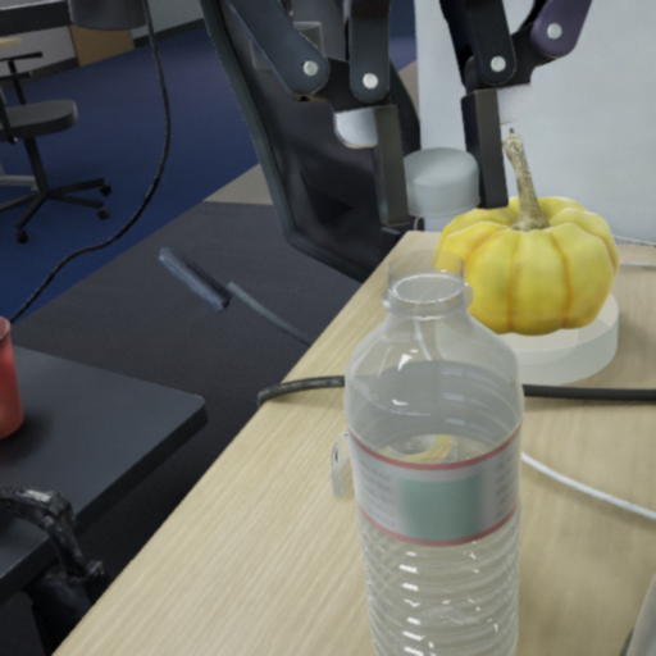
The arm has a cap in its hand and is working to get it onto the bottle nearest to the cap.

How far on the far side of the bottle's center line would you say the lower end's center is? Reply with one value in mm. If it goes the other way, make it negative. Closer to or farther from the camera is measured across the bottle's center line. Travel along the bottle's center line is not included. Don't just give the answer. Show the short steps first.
Lower end at [438, 197], bottle at [426, 285]
Gap along the axis ≈ 23.2 mm
Pushed straight on, it lands at [440, 259]
Its miss has a component of 24.7 px farther from the camera
Scale that way ≈ 1.26 px/mm
Offset = 24.7 / 1.26 = 19.6 mm
Final answer: +19.6
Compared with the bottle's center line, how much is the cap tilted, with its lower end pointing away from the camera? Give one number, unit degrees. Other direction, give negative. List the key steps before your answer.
Lower end at [438, 197]
10 mm back along its center line: [437, 170]
If it were straight, that would be at [437, 168]
The difference has a component of 1.4 px closer to the camera
At about 0.95 px/mm, that's 1.4 / 0.95 = 1.5 mm
Its tail end leans asin(1.5 / 10) = 9° that way, so its lower end points farther from the camera
Final answer: +9
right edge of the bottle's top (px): [465, 283]
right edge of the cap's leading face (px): [482, 194]
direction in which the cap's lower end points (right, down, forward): [0.11, 0.78, 0.61]
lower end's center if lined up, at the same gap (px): [423, 219]
